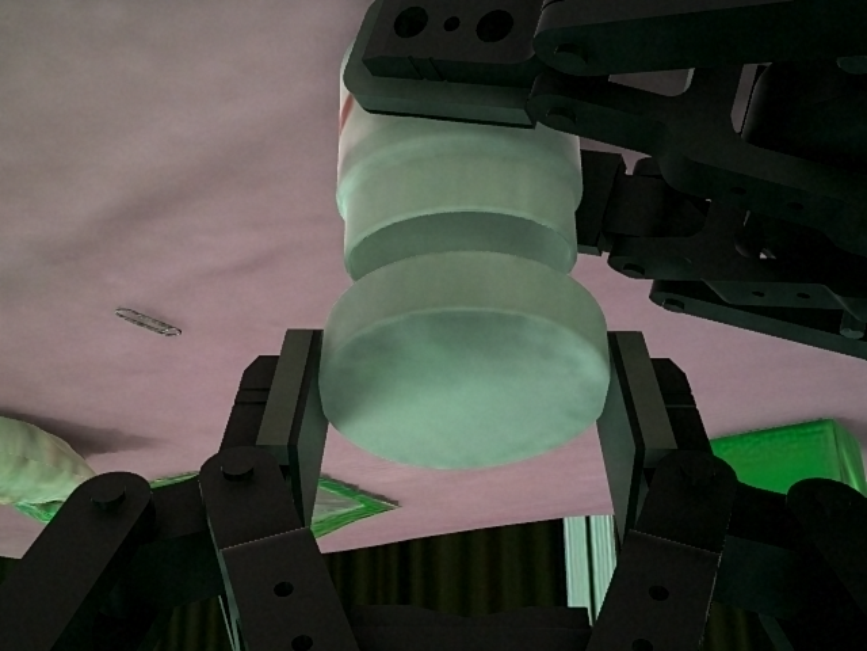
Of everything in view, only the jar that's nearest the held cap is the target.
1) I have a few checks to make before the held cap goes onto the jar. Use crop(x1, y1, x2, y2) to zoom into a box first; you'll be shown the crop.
crop(300, 130, 680, 510)
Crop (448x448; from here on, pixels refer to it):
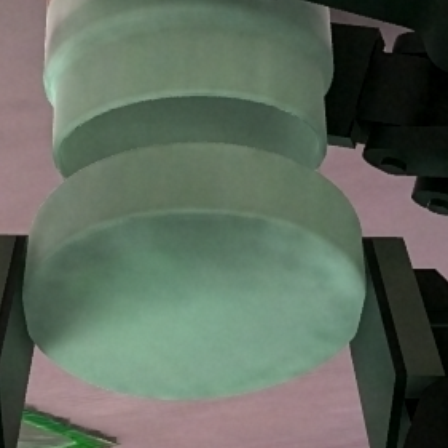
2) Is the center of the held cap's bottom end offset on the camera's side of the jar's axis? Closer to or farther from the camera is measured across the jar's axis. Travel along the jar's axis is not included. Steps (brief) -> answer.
Leading end at x=194, y=248, jar at x=190, y=159
Gap along the axis ≈ 14.9 mm
Pushed straight on, it lands at x=192, y=165
Its miss has a component of 5.9 px away from the camera
Scale that way ≈ 2.55 px/mm
Offset = 5.9 / 2.55 = 2.3 mm
So: No
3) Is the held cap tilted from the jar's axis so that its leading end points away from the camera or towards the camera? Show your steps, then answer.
If it were straight, the held cap would be seen about 69° from end-on
It's seen about 54° from end-on
Its rear end leans 69 - 54 = 15° towards the camera, so its leading end points away from the camera
So: Away
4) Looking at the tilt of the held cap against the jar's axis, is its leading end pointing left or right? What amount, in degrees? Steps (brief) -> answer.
Leading end at x=194, y=248
10 mm back along its center line: x=195, y=298
If it were straight, that would be at x=196, y=306
The difference has a component of 0.4 px left
At about 6.24 px/mm, that's 0.4 / 6.24 = 0.1 mm
Its rear end leans asin(0.1 / 10) = 1° that way, so its leading end points right
So: 1° right
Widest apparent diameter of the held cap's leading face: 333 px
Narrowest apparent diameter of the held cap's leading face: 197 px
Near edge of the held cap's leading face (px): x=192, y=137
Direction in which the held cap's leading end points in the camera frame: [0.00, -0.80, 0.60]
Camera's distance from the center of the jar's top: 19.7 cm
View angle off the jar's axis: 65°
